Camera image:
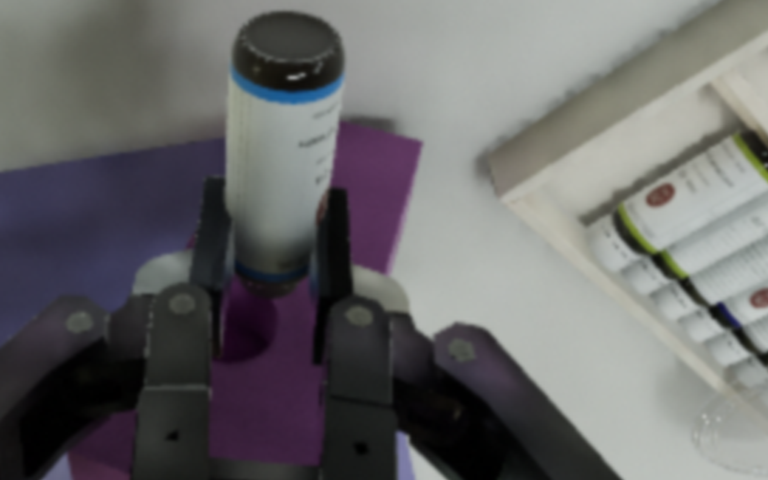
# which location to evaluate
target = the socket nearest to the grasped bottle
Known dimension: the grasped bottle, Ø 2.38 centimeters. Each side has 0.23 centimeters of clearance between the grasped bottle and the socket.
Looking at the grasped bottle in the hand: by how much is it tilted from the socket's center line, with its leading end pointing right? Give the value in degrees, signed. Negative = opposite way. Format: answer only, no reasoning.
-1
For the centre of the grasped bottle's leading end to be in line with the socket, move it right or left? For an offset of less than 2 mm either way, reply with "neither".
Left
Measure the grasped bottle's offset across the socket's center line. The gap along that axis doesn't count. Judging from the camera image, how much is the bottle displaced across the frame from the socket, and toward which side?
10 mm toward the right
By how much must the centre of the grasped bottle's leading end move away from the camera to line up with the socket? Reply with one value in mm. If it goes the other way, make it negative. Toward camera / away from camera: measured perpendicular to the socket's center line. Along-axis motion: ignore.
10
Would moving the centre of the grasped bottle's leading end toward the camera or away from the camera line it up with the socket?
Away
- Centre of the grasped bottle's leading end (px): (269, 273)
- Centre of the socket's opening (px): (230, 320)
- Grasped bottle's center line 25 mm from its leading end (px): (275, 203)
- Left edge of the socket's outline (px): (181, 318)
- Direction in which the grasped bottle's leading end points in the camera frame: [-0.07, 0.81, 0.58]
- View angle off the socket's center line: 37°
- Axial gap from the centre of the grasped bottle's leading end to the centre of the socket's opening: 33 mm
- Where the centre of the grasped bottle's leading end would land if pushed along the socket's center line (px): (264, 351)
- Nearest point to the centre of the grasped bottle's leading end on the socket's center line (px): (232, 242)
